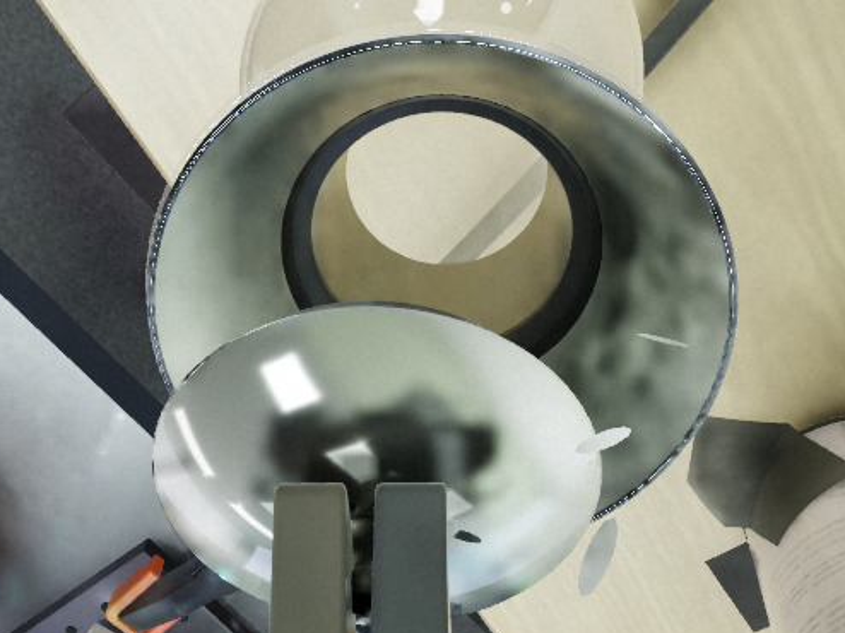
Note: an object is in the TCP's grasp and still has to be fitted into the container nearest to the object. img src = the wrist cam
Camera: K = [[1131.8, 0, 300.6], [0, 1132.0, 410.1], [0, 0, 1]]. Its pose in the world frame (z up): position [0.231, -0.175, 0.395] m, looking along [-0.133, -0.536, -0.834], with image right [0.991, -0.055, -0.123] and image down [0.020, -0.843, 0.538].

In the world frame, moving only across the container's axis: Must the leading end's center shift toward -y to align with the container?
yes

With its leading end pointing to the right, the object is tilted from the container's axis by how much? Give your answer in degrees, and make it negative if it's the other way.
-2

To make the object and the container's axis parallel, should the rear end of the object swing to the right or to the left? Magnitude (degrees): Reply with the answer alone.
2° left

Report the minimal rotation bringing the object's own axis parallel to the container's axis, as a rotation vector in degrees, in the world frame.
[-9, -2, 0]

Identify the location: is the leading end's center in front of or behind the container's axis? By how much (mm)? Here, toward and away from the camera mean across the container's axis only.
0.2 mm in front

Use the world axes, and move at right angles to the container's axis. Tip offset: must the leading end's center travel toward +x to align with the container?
yes

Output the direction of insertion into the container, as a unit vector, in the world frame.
[0.00, 0.00, -1.00]

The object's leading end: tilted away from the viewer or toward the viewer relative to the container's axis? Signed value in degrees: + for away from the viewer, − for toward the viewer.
-9

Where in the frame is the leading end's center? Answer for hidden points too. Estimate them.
[374, 443]

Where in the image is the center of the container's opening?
[427, 329]

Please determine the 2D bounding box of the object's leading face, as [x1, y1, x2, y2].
[190, 293, 564, 564]

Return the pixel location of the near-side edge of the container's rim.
[456, 46]

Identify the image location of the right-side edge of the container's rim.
[714, 354]

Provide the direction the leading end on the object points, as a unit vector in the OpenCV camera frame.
[0.08, -0.67, 0.74]

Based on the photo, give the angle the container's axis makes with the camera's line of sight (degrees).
29

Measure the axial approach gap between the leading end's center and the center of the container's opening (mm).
29.6

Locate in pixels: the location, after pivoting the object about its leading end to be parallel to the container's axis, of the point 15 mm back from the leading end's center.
[365, 521]

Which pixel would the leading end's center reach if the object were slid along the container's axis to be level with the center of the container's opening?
[389, 325]
